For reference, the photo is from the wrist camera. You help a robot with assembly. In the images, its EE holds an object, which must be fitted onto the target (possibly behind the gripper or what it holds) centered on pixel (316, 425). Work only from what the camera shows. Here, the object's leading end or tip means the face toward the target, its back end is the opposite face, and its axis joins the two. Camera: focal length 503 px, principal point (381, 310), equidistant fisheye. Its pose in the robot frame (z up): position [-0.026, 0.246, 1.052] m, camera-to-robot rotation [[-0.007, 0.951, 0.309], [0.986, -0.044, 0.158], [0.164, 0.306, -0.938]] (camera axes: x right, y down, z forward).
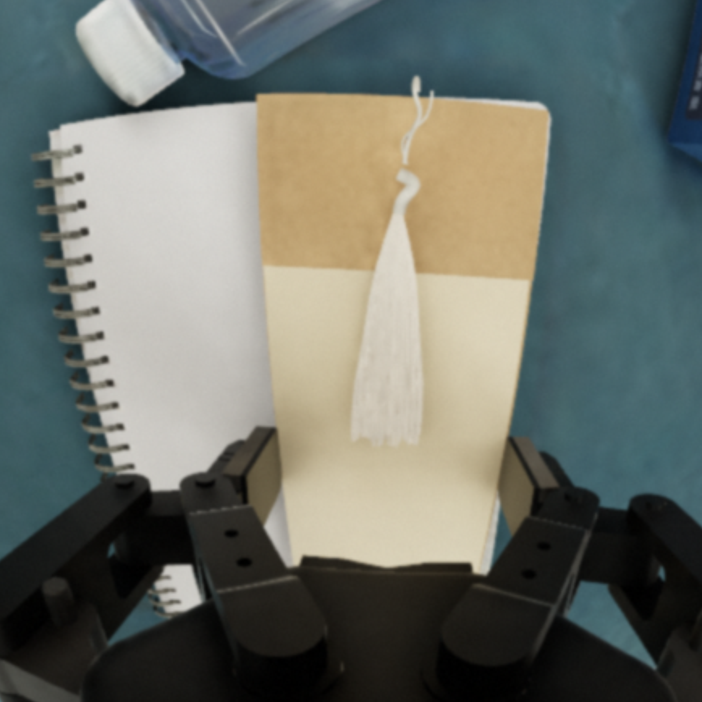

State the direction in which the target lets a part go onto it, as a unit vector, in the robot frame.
[0.00, 0.00, -1.00]
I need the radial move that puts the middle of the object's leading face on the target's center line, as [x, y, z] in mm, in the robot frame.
[-0.2, -21.4, 0.0]
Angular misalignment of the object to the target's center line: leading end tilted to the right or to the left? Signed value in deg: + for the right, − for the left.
13
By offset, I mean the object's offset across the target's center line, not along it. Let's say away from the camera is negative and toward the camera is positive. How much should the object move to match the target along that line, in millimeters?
+3.4 mm
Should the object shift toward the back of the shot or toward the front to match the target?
Toward the front
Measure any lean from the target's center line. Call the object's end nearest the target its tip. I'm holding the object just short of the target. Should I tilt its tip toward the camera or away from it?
Away from the camera.
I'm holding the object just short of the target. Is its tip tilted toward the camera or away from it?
Toward the camera.
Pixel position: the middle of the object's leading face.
(390, 458)
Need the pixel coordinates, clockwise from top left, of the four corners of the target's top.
(59, 113), (548, 104), (489, 595), (168, 621)
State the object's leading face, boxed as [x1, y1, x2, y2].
[258, 84, 547, 640]
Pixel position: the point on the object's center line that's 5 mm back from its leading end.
(390, 469)
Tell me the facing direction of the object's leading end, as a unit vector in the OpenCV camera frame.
[0.05, -0.37, 0.93]
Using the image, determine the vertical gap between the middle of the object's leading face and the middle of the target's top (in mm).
23.1 mm
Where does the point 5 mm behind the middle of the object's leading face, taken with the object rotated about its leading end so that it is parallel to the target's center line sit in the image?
(393, 468)
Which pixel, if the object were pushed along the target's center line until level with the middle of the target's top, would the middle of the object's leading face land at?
(378, 421)
